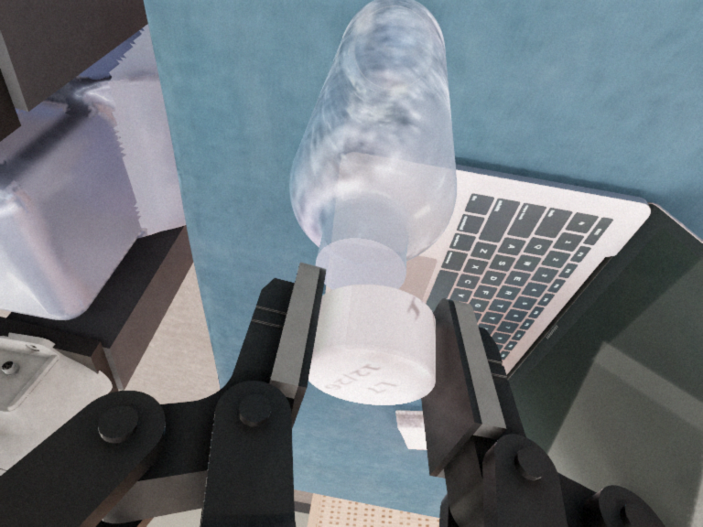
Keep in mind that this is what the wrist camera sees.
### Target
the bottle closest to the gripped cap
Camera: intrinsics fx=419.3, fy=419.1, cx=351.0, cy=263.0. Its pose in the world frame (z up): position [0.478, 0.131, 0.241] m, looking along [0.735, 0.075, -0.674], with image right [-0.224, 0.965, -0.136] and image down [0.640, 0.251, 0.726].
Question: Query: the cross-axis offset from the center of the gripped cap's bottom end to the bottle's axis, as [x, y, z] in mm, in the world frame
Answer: [-0.6, -5.6, 0.0]
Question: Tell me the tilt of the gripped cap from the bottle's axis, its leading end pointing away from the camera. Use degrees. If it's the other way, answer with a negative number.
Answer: -4
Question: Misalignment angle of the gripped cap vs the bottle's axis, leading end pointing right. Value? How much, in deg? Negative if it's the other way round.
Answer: -1
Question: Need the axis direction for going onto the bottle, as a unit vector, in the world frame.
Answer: [0.00, 0.00, -1.00]
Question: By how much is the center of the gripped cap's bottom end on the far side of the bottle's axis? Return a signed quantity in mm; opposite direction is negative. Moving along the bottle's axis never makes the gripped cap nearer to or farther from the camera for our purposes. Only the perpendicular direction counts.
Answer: 1
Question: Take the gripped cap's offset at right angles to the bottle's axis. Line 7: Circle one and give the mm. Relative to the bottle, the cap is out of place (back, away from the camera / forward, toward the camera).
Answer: Back, away from the camera, 1 mm
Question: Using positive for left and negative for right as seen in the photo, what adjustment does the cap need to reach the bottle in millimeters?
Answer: +5 mm
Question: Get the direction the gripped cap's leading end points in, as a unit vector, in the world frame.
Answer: [-0.07, -0.03, -1.00]
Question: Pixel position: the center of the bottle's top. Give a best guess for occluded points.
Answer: (360, 271)
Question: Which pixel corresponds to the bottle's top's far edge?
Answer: (356, 299)
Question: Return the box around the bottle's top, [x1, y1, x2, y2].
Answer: [315, 238, 406, 299]
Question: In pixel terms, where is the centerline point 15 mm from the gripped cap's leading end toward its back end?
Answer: (367, 372)
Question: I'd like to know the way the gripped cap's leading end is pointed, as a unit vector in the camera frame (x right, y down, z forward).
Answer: [0.12, -0.78, 0.62]
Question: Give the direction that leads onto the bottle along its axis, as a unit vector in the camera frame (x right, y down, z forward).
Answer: [0.14, -0.73, 0.67]
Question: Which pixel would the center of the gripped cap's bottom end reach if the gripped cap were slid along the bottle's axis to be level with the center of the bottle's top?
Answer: (378, 277)
